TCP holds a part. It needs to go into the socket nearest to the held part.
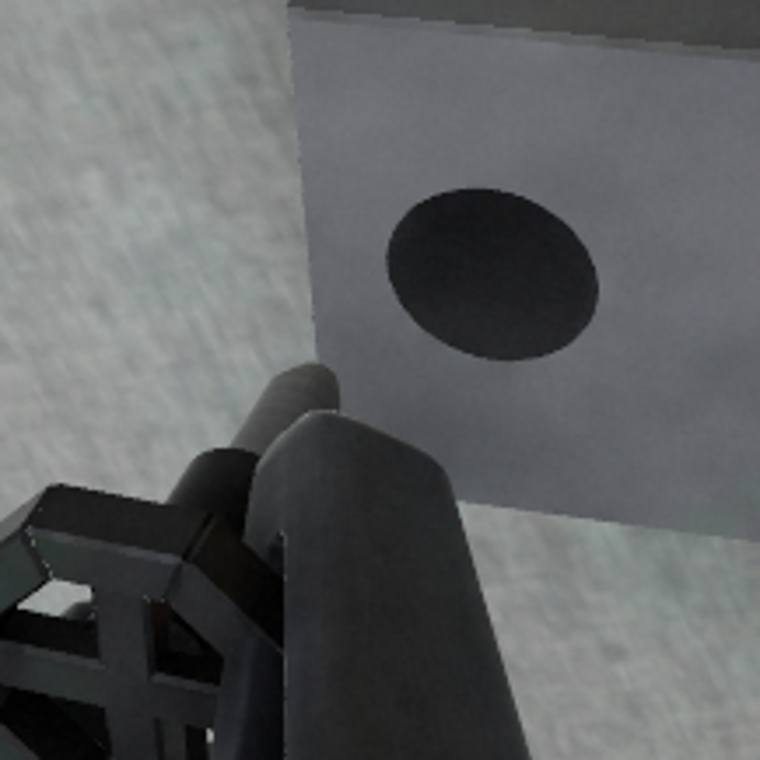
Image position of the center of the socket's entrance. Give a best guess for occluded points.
(491, 276)
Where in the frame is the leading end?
(318, 379)
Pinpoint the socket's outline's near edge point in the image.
(524, 197)
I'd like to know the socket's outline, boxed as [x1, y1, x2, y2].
[387, 188, 598, 361]
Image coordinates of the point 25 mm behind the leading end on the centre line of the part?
(142, 670)
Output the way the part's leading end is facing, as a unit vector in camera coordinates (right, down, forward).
[0.35, -0.54, 0.77]
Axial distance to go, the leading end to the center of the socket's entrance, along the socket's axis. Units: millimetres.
15.3 mm
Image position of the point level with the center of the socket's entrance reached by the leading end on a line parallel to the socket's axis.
(387, 216)
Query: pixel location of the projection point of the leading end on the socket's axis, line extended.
(429, 442)
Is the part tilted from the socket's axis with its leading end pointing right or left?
Right
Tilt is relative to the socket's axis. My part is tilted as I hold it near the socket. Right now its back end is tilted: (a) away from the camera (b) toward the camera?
b
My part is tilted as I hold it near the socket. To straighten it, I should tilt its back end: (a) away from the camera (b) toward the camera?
a
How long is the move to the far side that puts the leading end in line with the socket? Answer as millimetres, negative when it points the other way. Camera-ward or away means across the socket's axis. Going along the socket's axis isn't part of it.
1.3
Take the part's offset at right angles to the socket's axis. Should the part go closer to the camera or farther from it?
Farther
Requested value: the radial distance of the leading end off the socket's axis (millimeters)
7.1 mm
